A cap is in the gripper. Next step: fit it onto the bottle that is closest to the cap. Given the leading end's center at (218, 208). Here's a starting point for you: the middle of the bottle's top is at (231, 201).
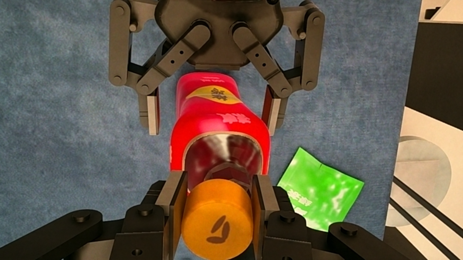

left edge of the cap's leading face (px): (185, 213)
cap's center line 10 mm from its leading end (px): (217, 221)
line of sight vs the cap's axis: 32 deg
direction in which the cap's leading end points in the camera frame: [-0.01, -0.34, 0.94]
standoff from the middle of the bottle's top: 12.9 mm
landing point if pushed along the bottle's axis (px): (216, 194)
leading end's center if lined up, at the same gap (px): (235, 215)
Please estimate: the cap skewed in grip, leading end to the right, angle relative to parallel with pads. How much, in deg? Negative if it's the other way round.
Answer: -1
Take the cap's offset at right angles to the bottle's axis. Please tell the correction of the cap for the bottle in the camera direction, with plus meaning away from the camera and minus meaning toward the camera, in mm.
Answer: +5.7 mm
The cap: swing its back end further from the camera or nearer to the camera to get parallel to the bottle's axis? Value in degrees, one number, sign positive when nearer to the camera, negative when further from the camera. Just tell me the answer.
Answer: 0
